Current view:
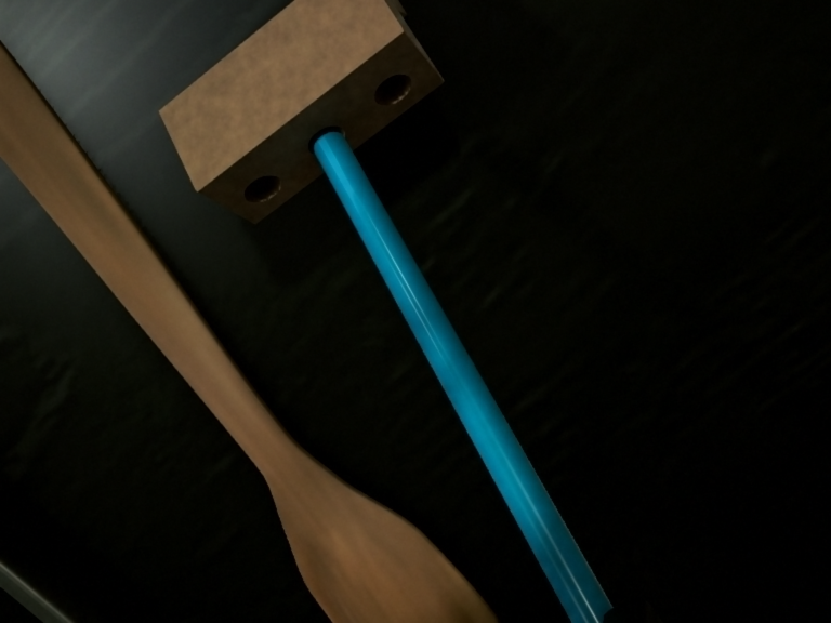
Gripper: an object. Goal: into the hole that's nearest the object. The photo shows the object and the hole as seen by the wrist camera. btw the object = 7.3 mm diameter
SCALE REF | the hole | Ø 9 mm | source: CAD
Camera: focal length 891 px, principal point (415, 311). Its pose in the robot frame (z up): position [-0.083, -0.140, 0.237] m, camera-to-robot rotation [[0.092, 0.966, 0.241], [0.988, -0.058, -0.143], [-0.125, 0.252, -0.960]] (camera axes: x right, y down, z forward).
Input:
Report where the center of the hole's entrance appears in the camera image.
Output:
(326, 140)

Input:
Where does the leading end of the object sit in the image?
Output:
(327, 141)

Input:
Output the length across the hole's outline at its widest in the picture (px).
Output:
41

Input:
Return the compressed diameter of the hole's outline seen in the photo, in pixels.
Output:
24

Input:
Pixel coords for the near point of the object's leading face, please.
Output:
(322, 132)

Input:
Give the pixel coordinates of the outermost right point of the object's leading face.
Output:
(342, 133)

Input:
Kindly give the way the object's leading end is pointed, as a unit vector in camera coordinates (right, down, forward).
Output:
[-0.45, -0.80, 0.40]

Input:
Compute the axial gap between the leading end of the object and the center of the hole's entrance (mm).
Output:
2

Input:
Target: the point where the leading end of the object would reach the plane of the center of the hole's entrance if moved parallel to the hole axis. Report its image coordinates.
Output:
(323, 134)

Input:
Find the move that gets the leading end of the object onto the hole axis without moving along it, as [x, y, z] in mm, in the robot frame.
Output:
[1.5, 0.1, -2.2]

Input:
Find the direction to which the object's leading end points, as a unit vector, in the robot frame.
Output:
[-0.72, -0.45, -0.53]

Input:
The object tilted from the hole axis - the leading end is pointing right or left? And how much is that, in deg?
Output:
0°

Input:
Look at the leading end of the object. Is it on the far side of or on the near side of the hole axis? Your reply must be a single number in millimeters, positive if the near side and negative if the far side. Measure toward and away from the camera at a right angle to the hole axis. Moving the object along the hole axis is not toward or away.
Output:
3

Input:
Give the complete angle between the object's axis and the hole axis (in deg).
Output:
0
